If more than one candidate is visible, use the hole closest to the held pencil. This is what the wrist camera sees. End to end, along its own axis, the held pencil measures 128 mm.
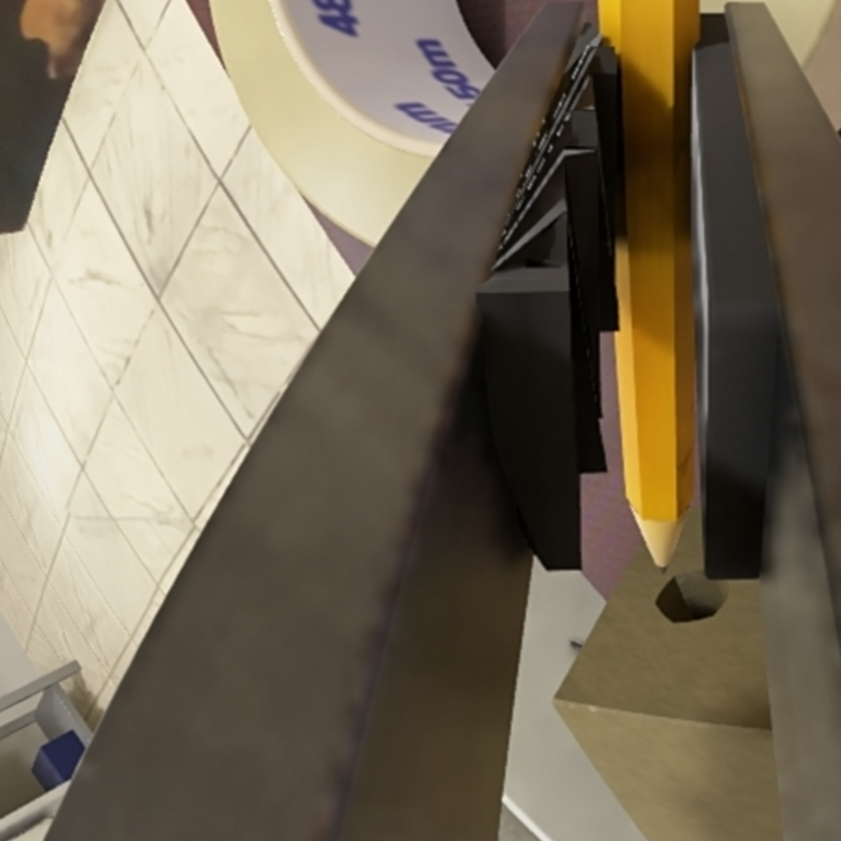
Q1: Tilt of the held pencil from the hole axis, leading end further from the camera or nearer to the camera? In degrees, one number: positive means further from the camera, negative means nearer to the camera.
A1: 17

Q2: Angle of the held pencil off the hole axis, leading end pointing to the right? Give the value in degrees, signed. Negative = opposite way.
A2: -11

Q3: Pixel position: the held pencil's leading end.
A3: (663, 572)

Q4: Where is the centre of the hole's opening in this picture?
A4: (693, 595)

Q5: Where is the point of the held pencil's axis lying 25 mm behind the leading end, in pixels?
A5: (658, 455)

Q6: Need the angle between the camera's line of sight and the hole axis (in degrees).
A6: 46

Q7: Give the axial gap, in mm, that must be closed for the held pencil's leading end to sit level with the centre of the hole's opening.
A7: 5.6 mm

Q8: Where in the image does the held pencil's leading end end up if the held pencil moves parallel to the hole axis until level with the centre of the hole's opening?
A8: (675, 599)

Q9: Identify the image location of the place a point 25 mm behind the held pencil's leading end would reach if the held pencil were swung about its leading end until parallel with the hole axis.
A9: (601, 428)
